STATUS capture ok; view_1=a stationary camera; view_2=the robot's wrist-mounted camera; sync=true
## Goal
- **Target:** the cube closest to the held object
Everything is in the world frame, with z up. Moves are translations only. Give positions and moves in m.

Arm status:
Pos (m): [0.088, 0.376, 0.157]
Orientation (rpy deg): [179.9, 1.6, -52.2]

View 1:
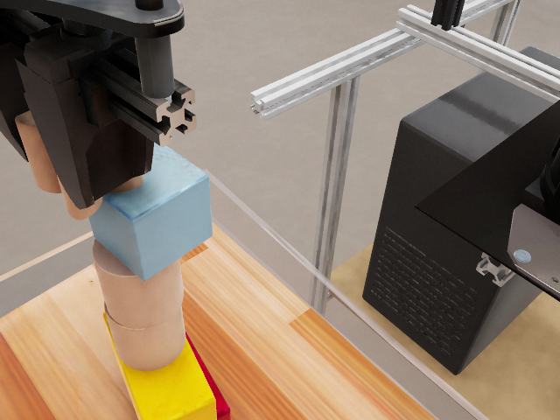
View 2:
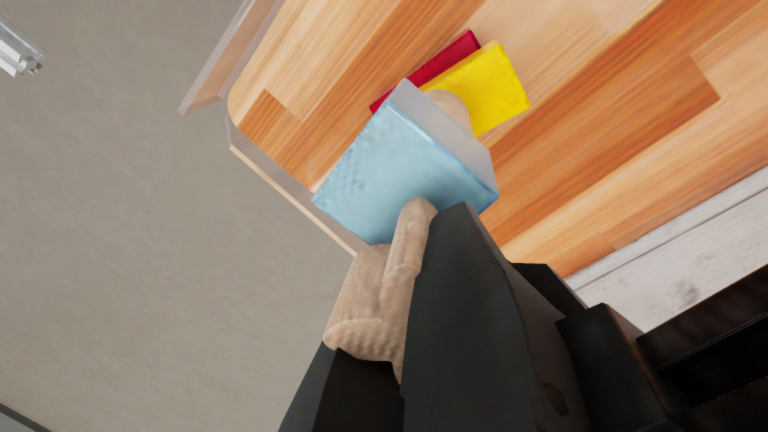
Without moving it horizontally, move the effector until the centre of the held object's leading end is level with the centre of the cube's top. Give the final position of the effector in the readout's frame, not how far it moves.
[0.088, 0.376, 0.156]
